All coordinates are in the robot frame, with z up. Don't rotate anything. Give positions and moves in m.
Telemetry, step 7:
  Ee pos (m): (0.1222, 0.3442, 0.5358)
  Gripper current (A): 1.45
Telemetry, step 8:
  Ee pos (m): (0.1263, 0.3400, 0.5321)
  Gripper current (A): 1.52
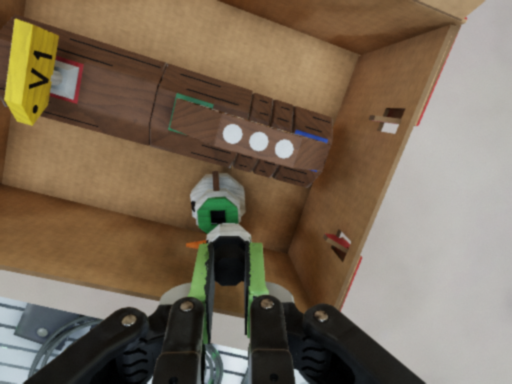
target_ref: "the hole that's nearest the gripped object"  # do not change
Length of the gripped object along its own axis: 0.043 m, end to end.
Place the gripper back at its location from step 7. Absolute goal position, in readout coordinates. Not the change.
(0.1222, 0.3442, 0.5358)
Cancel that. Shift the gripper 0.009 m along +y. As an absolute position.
(0.1263, 0.3490, 0.5321)
